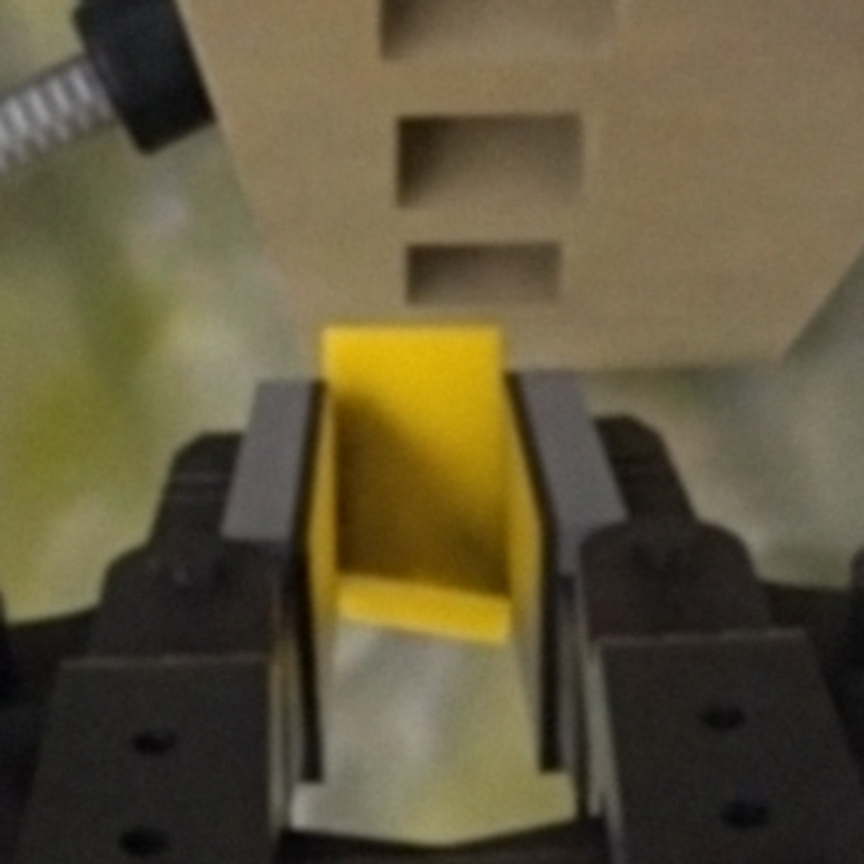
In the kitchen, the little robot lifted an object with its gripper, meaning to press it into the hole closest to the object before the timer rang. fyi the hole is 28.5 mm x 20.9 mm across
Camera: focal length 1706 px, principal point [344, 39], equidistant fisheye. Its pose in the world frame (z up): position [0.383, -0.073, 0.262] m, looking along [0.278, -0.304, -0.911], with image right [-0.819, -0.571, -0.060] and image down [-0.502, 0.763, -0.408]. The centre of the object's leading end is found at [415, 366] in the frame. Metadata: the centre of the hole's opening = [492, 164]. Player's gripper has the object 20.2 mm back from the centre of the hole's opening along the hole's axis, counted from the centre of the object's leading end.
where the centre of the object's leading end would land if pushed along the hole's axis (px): [414, 179]
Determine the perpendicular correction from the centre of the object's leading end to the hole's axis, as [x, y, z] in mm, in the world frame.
[-6.7, -4.6, 4.2]
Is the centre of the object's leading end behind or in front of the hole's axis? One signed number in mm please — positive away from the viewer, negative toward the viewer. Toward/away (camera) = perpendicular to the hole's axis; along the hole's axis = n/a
4.2
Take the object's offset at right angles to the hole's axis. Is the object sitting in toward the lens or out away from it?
out
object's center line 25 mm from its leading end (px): [414, 607]
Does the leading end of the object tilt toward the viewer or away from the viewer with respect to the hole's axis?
away
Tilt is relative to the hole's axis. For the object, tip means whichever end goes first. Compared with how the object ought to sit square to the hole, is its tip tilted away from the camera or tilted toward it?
Away from the camera
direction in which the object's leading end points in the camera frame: [0.02, -0.87, 0.49]
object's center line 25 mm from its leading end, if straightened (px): [415, 611]
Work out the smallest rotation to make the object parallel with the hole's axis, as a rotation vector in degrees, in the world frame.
[-5, -3, 0]
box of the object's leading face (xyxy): [323, 323, 502, 403]
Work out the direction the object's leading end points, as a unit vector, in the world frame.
[0.56, -0.82, -0.10]
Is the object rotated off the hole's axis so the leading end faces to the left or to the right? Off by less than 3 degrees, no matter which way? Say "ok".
ok
